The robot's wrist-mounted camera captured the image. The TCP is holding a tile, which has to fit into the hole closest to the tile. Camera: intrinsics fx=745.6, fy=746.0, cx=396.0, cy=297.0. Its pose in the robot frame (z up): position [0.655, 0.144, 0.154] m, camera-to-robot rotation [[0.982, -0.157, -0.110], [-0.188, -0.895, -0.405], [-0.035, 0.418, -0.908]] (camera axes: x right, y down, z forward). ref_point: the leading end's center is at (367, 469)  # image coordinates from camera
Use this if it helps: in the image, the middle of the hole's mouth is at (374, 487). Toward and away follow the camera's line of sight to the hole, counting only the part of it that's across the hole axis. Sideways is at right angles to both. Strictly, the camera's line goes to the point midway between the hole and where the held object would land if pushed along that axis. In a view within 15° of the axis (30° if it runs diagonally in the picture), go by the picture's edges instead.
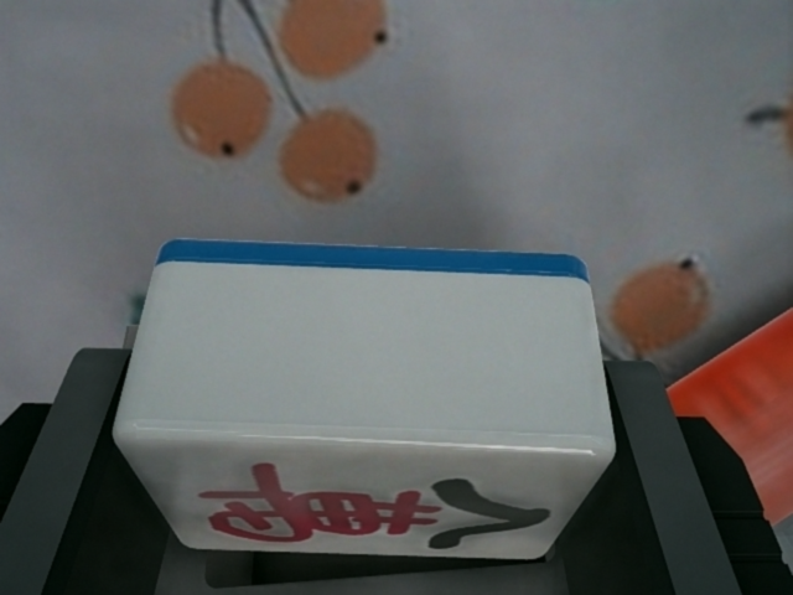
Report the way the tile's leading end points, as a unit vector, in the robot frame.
[-0.22, -0.83, -0.51]

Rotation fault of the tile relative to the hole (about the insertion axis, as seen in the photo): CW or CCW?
CW

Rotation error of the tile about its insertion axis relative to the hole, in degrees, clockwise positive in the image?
+3

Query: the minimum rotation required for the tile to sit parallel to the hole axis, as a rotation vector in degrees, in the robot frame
[-2, -5, 9]

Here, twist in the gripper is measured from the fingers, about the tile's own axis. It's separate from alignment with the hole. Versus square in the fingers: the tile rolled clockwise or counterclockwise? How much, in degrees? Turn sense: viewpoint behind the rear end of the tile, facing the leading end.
clockwise, 1°

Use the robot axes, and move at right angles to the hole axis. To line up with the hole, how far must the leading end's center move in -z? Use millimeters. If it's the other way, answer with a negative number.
0

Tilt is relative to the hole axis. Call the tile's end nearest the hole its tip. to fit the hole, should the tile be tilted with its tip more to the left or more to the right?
right

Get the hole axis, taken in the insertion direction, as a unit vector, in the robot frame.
[-0.05, -0.87, -0.49]

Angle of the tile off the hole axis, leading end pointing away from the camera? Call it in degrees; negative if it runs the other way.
5

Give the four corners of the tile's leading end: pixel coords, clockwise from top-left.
(211, 387), (529, 398), (543, 563), (181, 551)

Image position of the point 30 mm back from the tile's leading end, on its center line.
(370, 346)

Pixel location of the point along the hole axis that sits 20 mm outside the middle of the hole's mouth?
(346, 419)

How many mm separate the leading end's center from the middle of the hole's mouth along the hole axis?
6 mm

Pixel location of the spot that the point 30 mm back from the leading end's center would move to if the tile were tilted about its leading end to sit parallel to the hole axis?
(314, 343)

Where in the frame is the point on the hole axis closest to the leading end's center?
(366, 468)
